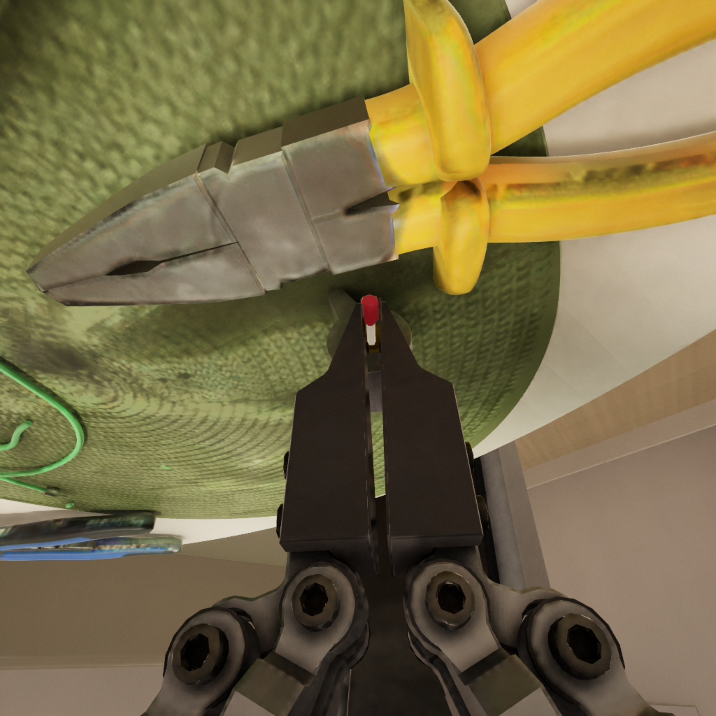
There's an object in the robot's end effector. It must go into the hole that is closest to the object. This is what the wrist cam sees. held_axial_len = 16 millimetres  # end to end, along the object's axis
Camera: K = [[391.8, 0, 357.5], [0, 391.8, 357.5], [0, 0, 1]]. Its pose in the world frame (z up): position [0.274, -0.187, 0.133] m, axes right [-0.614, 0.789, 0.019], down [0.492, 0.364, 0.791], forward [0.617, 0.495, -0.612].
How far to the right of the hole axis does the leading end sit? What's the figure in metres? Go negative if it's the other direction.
0.001

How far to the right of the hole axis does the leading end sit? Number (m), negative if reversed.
0.001
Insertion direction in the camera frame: [0.13, 0.60, 0.79]
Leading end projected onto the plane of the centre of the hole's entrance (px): (371, 346)

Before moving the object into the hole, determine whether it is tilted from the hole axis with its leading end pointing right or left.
Left
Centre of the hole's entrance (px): (368, 337)

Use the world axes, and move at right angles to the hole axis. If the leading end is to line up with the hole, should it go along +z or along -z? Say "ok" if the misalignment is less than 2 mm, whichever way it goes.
-z
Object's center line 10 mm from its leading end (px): (370, 316)

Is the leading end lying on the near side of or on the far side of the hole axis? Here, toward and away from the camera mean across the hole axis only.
Near side

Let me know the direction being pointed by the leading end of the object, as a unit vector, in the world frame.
[0.75, 0.66, 0.06]

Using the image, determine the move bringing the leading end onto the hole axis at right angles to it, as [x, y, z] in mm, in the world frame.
[0.6, -0.6, -3.4]
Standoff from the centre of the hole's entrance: 0.001 m
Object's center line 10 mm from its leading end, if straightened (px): (367, 318)
